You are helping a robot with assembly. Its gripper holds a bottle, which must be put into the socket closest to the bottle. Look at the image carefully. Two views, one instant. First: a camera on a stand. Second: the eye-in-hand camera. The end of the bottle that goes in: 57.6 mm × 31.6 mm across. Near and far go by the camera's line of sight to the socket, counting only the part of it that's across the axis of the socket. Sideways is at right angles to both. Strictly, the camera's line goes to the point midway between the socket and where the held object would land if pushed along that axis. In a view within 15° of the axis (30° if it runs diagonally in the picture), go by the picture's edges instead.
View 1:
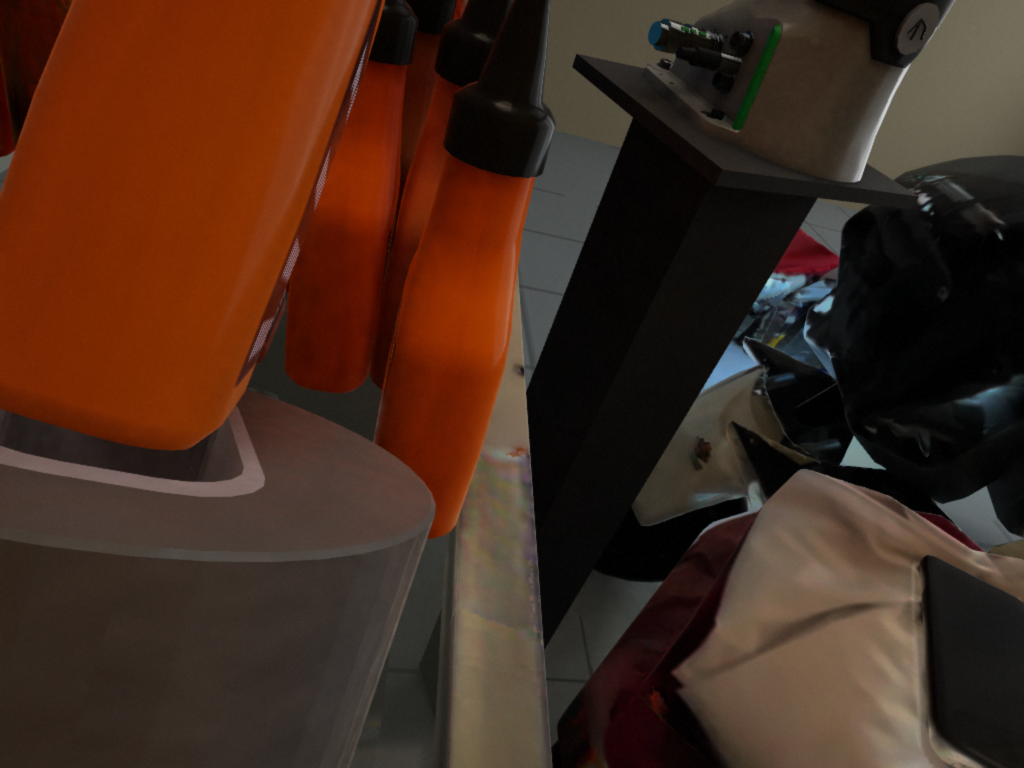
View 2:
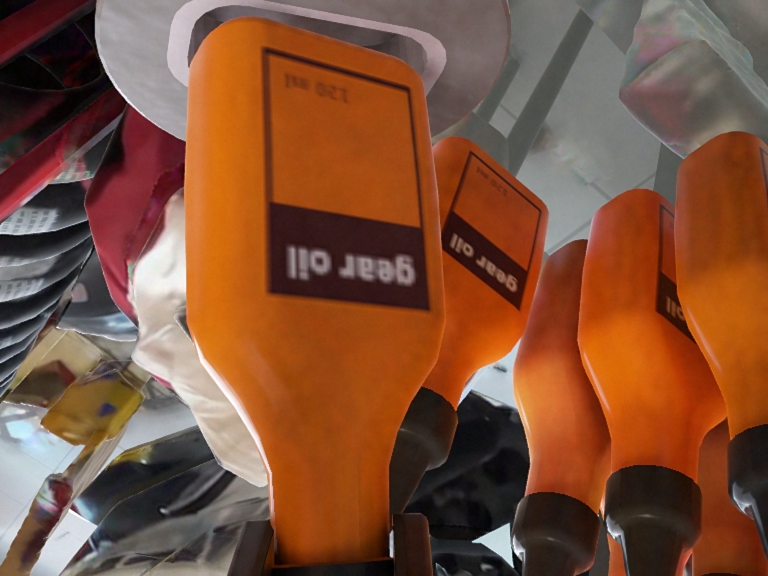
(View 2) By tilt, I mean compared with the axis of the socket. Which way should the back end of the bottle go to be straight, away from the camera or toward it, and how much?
Toward the camera, 3 degrees.
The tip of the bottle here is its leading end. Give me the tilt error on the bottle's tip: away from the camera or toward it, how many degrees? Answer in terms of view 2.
Toward the camera, 3°
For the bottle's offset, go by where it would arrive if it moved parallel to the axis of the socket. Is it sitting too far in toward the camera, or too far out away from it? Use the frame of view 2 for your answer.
Too far in toward the camera
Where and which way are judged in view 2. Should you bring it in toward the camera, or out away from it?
Out away from it
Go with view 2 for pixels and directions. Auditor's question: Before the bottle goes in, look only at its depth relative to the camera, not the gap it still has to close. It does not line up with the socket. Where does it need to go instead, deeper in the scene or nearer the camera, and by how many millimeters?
Deeper in the scene, 1 mm
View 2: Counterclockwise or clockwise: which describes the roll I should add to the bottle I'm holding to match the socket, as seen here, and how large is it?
Counterclockwise, 11°.
